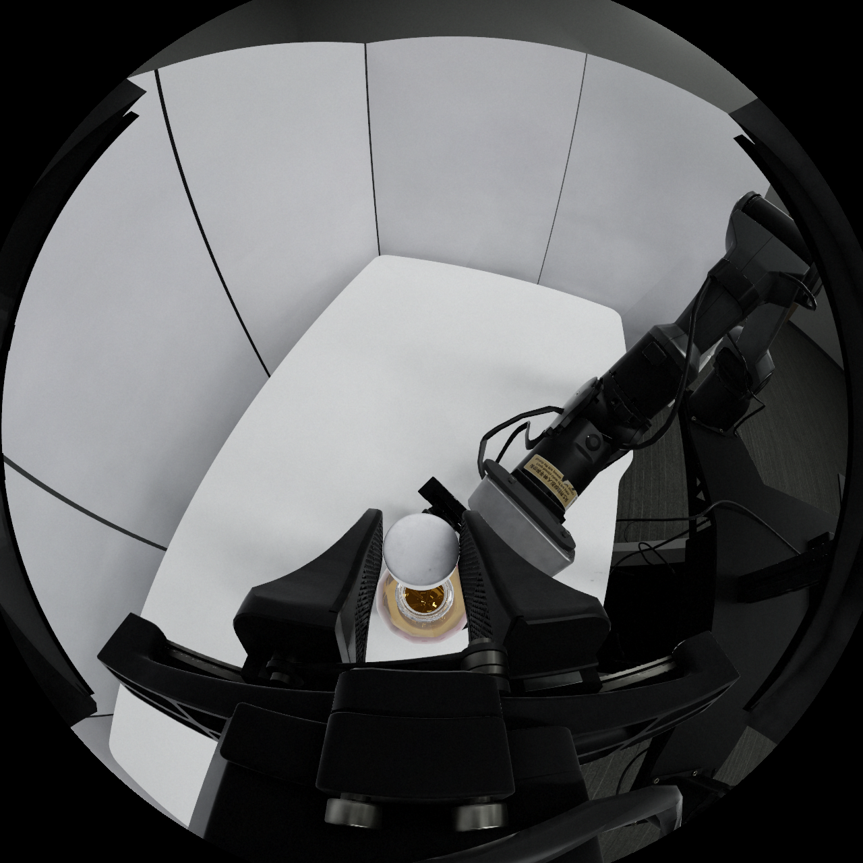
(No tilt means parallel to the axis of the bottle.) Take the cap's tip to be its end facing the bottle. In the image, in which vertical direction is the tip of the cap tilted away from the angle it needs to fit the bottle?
Down
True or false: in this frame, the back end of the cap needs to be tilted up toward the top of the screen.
False
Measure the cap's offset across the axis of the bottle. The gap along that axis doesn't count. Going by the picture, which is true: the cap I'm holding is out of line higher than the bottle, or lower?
higher
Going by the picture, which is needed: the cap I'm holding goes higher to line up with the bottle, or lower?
lower
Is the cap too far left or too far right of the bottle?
left
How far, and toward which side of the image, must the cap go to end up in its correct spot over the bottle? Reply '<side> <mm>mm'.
right 1mm
